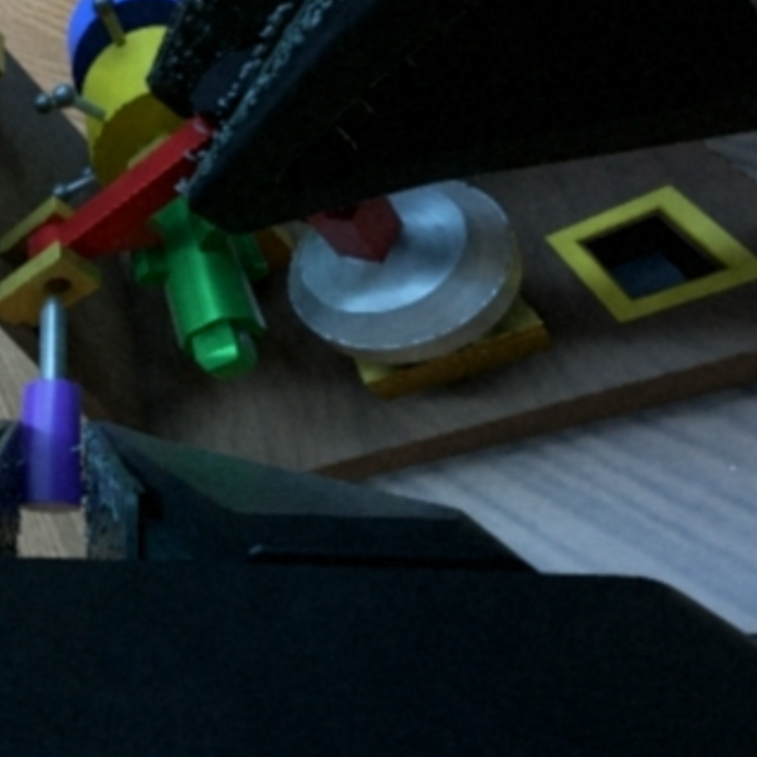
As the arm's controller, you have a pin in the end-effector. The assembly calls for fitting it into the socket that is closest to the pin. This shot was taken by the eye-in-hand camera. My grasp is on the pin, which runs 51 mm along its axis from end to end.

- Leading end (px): (53, 299)
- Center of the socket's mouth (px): (58, 287)
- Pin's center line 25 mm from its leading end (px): (52, 390)
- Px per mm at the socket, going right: 3.9
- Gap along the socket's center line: 1.8 mm
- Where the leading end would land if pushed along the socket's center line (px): (53, 293)
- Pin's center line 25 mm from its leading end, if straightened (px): (60, 385)
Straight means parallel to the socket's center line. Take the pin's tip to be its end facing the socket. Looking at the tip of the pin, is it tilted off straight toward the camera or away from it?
Toward
